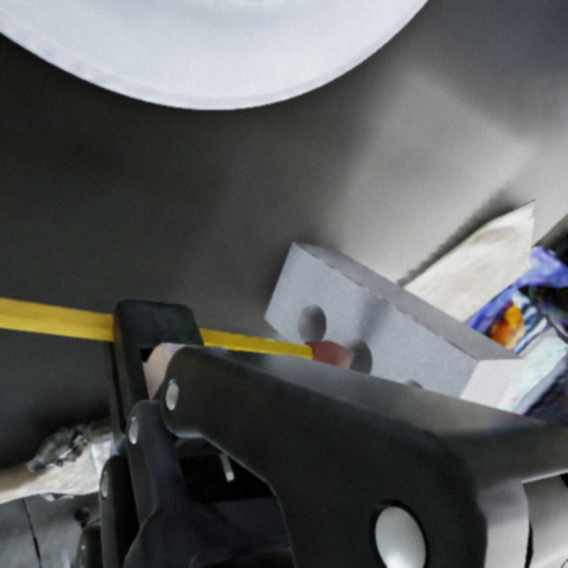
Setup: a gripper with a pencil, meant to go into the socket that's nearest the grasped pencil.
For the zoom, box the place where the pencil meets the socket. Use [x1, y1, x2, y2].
[250, 290, 410, 450]
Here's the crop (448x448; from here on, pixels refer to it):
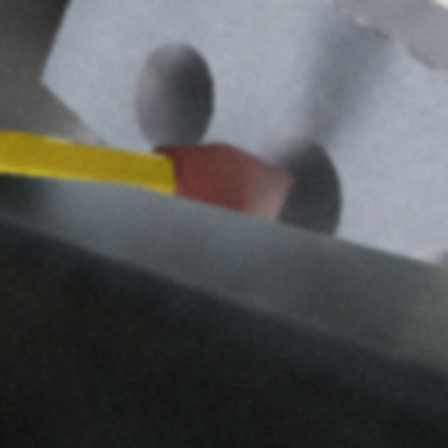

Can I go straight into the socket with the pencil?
No. Tilt the pencil's rear end 7° down in the image and 5° toward the camera, pivoting on its leading end. Then push it straight in.

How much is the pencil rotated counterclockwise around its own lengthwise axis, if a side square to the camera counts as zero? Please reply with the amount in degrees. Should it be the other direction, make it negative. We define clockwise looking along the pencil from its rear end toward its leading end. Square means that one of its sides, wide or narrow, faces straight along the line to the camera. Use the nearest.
-28
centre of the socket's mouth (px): (290, 197)
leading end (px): (281, 199)
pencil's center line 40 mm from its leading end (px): (35, 165)
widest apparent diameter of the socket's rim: 131 px
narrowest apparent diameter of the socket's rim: 98 px
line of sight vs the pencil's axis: 47°
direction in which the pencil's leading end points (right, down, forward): [0.82, 0.20, 0.54]
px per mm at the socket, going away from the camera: 5.5
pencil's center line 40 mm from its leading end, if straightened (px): (51, 205)
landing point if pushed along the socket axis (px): (292, 199)
